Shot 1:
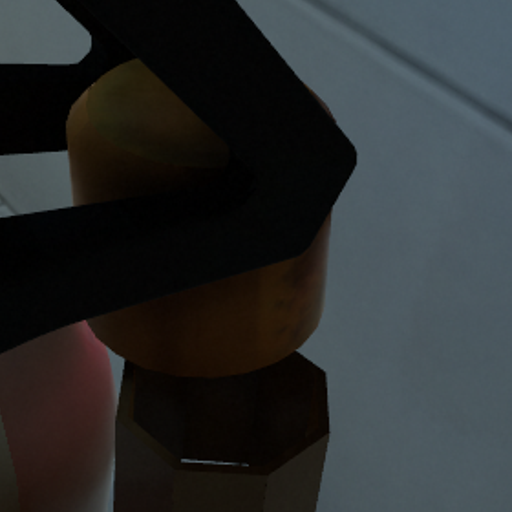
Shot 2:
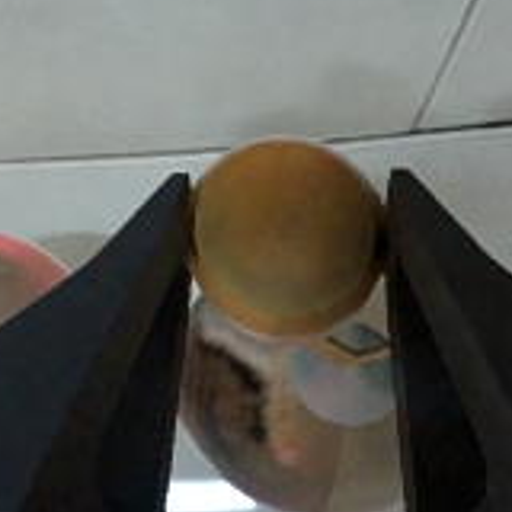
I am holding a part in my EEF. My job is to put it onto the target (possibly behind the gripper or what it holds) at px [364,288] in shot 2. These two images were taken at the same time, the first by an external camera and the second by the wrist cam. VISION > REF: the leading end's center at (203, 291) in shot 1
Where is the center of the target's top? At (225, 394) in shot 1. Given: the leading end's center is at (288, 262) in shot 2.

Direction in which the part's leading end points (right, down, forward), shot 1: [-0.07, 0.80, 0.60]
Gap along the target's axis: 4.1 mm
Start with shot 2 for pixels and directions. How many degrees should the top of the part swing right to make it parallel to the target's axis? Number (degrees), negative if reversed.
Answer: 0
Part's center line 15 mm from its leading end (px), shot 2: (291, 246)
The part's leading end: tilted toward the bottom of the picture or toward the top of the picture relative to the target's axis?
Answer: Up
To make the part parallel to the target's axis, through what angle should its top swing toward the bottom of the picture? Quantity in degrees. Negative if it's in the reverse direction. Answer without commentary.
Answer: -3
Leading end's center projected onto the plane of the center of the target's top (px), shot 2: (288, 267)
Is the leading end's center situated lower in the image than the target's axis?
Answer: No
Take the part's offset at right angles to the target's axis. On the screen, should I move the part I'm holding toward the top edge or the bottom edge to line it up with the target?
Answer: bottom
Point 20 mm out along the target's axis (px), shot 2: (381, 266)
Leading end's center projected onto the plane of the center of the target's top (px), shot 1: (202, 314)
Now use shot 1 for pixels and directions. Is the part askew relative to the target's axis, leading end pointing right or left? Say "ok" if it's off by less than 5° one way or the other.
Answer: ok
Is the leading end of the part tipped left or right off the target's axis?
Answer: Right
